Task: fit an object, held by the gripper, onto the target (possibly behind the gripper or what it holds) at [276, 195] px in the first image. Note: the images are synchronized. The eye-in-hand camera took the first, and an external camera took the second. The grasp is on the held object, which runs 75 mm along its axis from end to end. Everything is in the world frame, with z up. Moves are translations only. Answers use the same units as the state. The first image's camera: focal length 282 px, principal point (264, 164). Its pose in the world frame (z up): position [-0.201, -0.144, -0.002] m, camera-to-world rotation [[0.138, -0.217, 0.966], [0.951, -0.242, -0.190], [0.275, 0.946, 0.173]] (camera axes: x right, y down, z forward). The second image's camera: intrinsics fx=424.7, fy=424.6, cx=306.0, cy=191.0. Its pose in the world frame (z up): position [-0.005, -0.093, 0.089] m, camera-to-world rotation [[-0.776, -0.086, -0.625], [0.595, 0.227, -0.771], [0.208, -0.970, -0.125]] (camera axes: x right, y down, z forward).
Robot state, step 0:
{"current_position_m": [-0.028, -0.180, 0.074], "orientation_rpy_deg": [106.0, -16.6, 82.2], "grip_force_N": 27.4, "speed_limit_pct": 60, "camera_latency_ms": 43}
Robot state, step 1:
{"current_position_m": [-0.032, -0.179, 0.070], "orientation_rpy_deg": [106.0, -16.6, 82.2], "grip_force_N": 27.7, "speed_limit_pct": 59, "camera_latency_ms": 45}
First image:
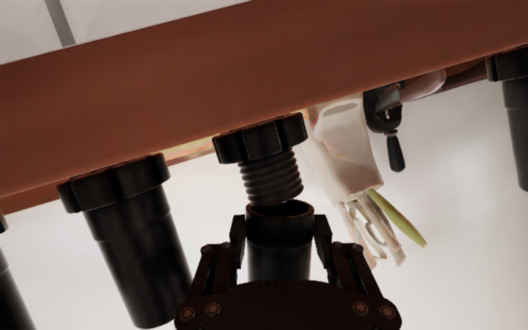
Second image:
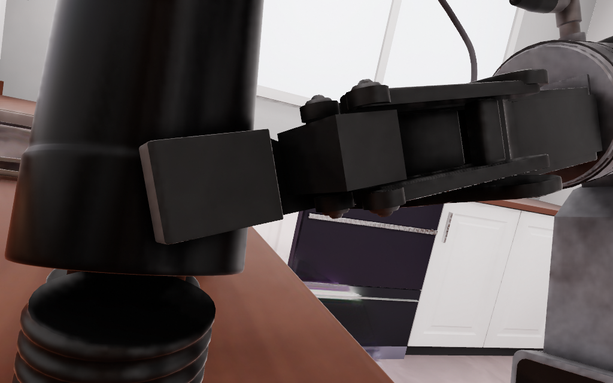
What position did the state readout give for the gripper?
[-0.032, -0.179, 0.070]
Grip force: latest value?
27.7 N
